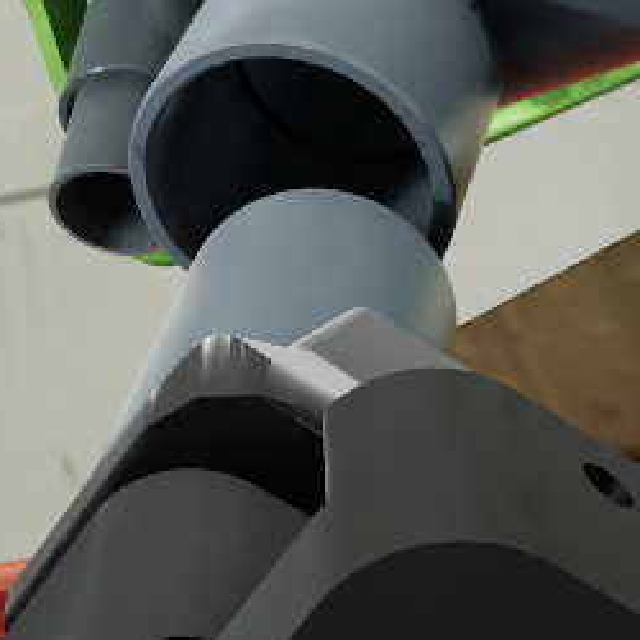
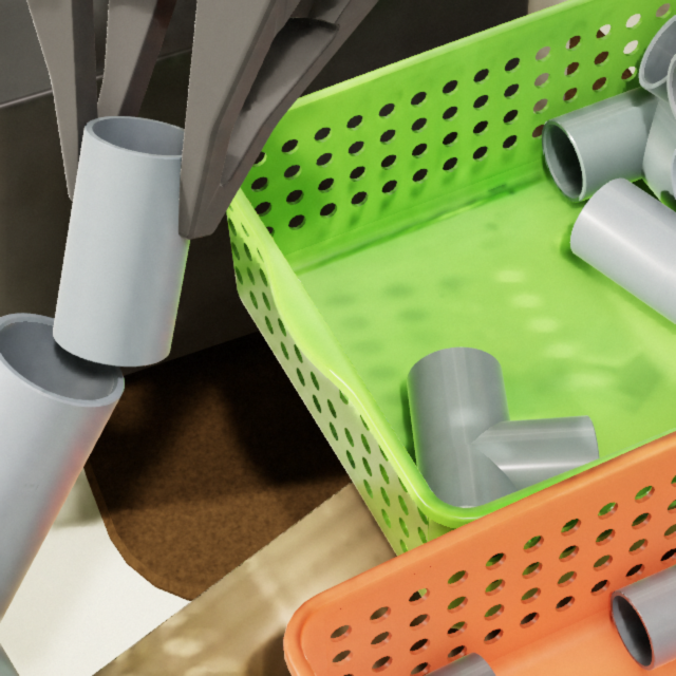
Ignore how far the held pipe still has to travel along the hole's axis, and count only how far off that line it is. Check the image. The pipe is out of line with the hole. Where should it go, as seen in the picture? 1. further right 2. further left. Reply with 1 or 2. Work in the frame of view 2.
2
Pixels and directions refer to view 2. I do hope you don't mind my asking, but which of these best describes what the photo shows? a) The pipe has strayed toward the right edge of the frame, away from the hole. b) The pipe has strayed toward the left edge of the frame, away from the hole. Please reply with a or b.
a
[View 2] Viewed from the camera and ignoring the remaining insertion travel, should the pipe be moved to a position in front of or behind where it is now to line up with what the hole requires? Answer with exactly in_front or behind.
in_front
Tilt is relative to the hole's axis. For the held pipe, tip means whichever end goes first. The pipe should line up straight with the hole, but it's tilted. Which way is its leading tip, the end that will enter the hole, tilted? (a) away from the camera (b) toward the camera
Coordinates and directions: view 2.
b
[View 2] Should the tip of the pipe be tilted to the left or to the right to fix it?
The tip should be tilted to the left.
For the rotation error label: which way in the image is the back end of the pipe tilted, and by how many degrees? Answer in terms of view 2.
Left, 16°
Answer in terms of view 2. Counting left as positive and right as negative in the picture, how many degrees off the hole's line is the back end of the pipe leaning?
16°
